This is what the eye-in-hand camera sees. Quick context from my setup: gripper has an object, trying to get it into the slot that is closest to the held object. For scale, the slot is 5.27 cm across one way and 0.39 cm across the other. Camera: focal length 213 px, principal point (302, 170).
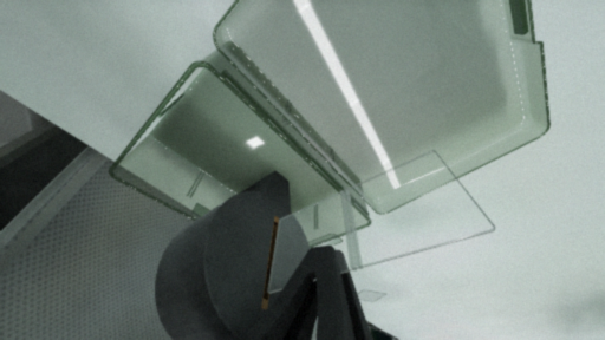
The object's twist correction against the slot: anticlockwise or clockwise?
The twist correction is anticlockwise.
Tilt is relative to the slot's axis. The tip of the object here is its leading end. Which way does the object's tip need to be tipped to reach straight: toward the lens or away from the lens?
Away from the lens, by 4°.
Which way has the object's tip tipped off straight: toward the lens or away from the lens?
Toward the lens, by 4°.
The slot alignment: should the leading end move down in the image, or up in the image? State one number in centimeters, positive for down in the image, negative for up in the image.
0.19
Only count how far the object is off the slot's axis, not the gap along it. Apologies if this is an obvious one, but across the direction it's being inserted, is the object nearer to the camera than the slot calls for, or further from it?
nearer
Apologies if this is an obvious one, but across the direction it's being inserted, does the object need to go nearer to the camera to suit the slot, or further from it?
further
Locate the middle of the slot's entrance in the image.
(271, 255)
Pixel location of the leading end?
(274, 251)
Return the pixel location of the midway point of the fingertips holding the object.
(326, 249)
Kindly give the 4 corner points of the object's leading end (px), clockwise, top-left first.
(279, 219), (280, 220), (268, 293), (266, 292)
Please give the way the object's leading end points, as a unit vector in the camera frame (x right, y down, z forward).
[-0.80, 0.44, 0.40]
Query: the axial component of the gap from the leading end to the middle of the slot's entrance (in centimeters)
0.90
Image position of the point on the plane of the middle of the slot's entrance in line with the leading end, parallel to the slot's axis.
(265, 255)
